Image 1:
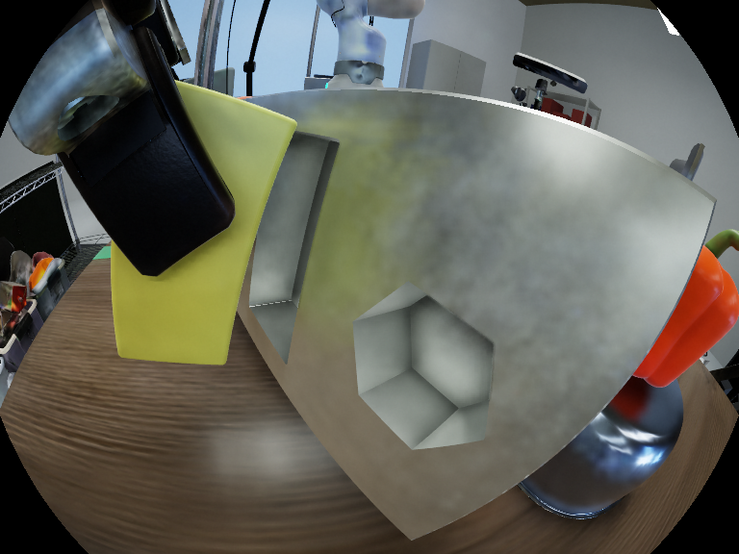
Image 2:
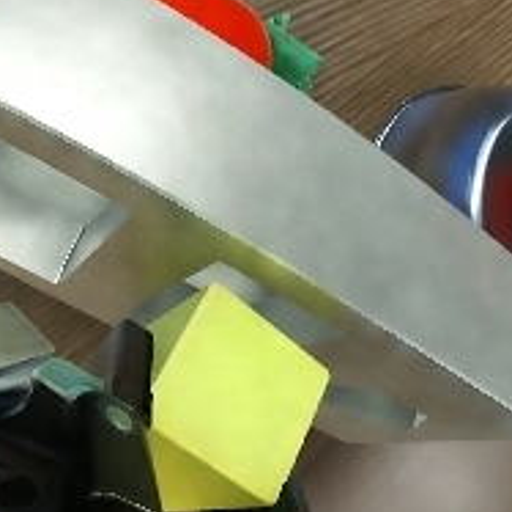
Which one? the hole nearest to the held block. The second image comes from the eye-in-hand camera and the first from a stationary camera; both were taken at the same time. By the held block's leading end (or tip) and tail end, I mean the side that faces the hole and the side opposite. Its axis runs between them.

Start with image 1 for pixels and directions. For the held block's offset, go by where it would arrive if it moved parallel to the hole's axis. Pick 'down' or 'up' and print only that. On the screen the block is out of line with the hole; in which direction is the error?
up

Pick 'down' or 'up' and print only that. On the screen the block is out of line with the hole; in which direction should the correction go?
down

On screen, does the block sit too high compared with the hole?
Yes

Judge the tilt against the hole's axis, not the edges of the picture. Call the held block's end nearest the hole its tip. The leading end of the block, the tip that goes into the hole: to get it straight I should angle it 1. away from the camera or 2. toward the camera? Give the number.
1

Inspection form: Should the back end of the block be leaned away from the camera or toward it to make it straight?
The back end should be leaned 5.6° toward the camera.

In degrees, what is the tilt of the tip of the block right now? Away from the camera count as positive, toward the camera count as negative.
-5.6°

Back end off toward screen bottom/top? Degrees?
Toward screen top, 11.5°

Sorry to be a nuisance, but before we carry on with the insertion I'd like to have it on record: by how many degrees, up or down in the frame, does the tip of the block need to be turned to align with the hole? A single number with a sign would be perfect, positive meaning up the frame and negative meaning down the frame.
+11.5°
